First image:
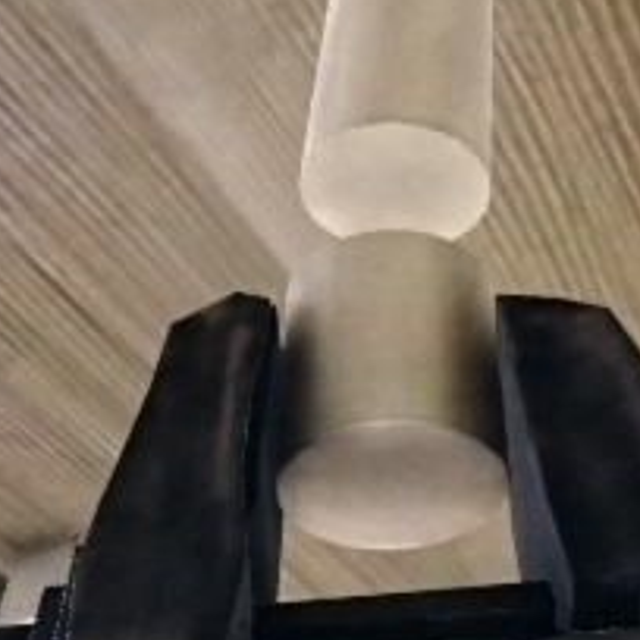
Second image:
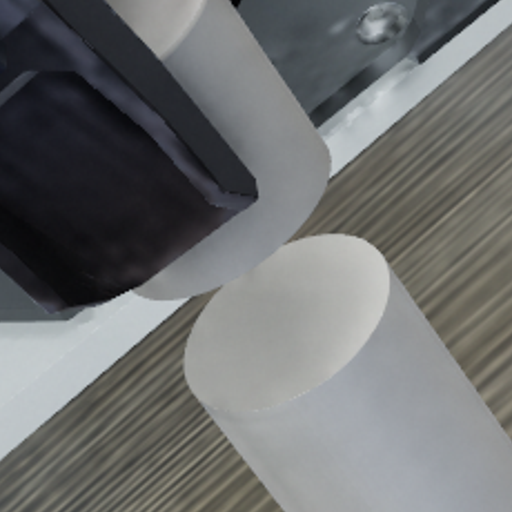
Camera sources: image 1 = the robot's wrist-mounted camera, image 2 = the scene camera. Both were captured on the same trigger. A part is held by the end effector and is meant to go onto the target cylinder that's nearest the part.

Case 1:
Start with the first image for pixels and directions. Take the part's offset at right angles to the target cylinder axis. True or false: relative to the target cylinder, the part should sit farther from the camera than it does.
False
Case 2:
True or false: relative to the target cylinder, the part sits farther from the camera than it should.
True
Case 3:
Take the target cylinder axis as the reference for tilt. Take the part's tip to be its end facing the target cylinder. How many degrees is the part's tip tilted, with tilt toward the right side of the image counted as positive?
-4°
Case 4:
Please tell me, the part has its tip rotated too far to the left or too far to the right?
Too far to the left.
